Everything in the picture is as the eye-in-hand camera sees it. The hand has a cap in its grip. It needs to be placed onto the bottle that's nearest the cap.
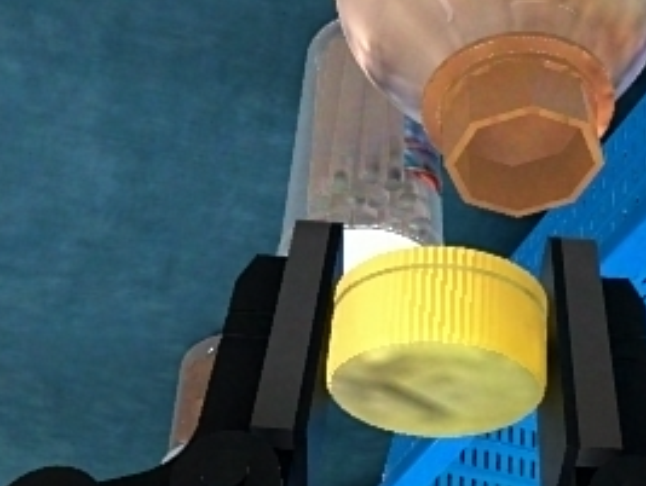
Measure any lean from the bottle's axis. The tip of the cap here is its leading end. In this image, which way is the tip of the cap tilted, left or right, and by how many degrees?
Right, 5 degrees
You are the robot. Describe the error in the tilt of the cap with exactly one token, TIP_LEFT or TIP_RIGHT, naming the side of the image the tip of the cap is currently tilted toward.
TIP_RIGHT
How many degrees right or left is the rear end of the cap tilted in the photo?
5° left.
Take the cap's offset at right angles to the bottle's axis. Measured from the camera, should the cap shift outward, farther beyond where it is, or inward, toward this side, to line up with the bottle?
Inward
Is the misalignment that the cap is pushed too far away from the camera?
Yes
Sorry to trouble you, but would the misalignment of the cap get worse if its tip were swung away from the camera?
No
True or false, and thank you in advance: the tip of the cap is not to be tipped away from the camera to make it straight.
False
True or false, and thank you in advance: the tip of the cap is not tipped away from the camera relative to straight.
True
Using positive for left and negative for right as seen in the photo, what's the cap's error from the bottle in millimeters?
+14.5 mm
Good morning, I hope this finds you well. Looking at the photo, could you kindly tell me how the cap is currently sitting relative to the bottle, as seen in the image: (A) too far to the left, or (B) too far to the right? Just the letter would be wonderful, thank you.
A
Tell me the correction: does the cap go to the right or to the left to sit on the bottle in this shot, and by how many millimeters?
To the right, 14.5 millimeters
